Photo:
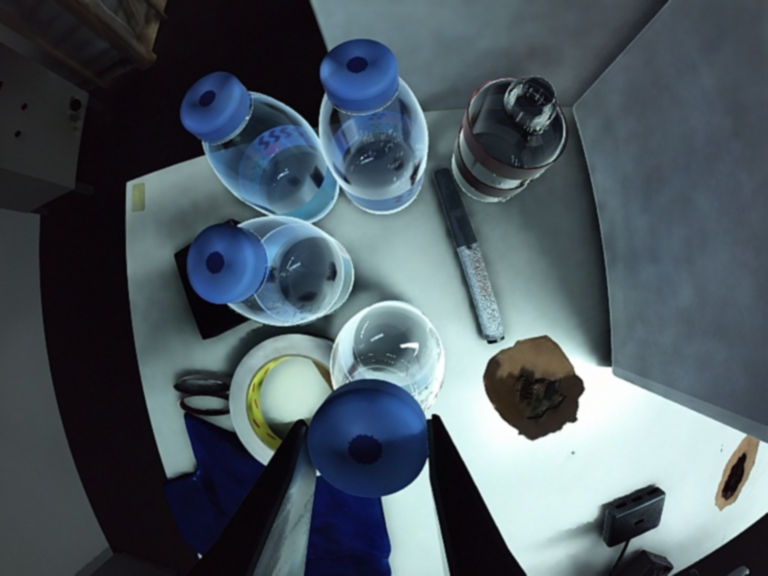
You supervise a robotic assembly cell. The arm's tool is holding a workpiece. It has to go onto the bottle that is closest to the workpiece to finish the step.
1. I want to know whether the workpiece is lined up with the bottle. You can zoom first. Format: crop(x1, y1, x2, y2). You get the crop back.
crop(260, 320, 470, 530)
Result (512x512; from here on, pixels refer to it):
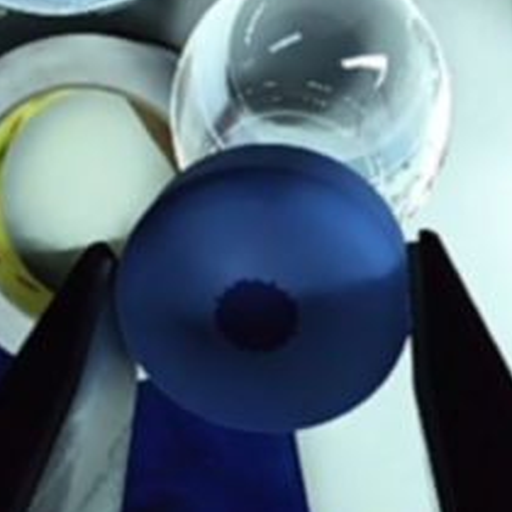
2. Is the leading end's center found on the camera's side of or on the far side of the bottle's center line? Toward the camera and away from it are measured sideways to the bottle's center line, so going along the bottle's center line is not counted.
camera's side
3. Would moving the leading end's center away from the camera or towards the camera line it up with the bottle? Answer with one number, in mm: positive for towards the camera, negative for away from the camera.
-1.7
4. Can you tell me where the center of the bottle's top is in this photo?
(292, 180)
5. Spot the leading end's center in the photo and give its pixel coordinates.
(272, 270)
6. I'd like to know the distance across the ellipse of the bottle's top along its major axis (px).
200 px
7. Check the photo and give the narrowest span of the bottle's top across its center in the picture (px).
184 px
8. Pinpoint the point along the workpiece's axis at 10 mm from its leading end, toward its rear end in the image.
(261, 306)
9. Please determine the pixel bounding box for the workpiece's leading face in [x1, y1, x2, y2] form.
[139, 141, 409, 384]
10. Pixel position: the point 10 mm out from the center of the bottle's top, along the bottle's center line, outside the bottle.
(287, 199)
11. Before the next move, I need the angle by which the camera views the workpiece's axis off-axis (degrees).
24.3°
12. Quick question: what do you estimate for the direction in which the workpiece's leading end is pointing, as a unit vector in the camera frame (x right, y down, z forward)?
[0.08, 0.00, 1.00]
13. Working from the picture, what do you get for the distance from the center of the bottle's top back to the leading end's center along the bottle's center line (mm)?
41.0 mm
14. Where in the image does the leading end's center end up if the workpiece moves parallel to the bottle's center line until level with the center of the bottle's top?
(297, 170)
